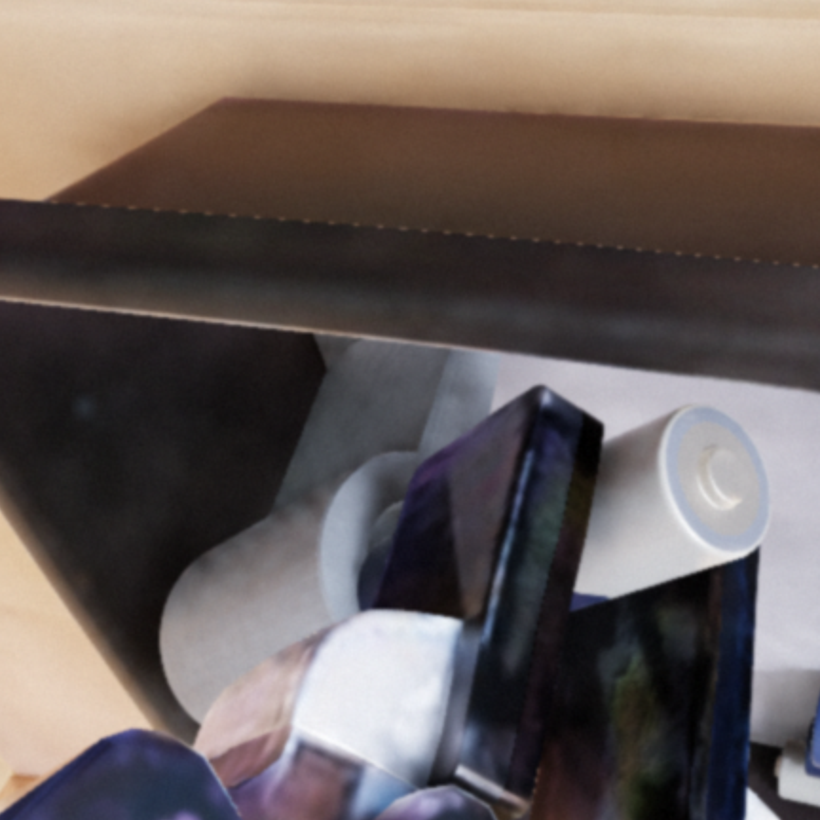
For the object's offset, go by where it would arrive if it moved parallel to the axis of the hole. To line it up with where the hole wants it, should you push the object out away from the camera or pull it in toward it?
Push out
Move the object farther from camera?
Yes
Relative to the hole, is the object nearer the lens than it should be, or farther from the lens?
Nearer
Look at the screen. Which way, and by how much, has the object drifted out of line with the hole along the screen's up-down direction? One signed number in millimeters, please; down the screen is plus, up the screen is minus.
+2.8 mm
